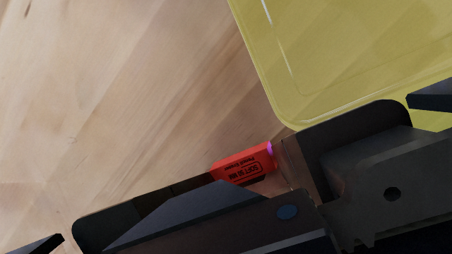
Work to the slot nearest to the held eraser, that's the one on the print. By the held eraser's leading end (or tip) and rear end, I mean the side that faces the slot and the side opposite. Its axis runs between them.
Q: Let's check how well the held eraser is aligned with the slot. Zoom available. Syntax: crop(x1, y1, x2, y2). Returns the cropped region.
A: crop(150, 70, 310, 230)
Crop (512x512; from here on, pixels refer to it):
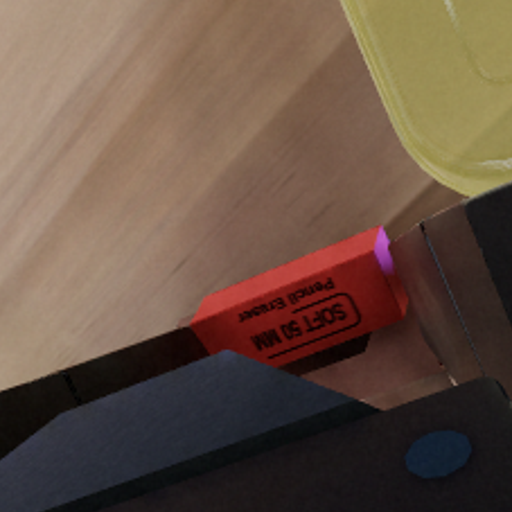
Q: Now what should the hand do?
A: Tilt the held eraser's rear end 3 degrees right and 13 degrees to the far side, pivoting on its leading end. Shift the held eraser 11.3 mm left. Then slide it straight in.
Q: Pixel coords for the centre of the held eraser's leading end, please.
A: (320, 338)
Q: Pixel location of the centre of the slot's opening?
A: (278, 369)
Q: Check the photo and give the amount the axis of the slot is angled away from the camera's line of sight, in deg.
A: 58
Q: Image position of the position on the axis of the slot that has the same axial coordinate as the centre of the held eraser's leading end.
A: (274, 360)
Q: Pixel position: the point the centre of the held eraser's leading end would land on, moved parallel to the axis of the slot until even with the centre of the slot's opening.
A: (324, 347)
